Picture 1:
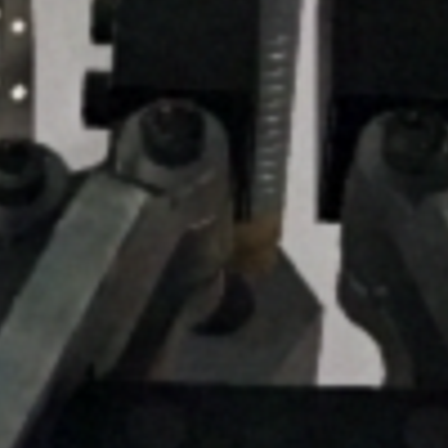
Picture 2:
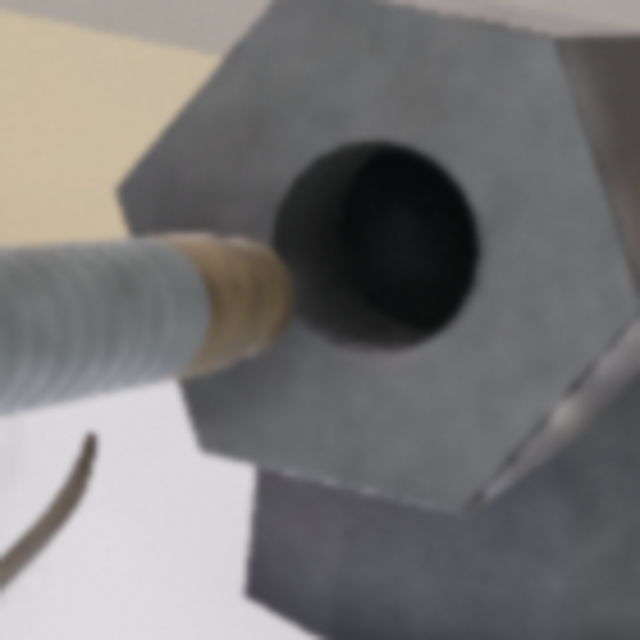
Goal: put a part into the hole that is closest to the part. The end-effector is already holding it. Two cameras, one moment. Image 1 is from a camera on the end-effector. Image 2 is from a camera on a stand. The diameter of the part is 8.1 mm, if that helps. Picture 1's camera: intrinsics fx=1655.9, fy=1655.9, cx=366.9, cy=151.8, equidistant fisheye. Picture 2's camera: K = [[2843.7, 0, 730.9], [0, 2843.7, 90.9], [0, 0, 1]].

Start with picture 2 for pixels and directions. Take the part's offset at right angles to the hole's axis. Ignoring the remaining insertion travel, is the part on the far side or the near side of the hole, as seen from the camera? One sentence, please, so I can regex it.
It is on the far side.
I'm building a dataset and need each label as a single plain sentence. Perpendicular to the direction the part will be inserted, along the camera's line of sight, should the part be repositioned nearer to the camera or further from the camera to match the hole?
It should be repositioned nearer to the camera.
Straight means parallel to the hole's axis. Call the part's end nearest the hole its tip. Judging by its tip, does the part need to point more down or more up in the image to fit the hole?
up
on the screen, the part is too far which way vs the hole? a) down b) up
a
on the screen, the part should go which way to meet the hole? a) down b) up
b
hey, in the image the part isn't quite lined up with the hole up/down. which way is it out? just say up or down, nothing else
down
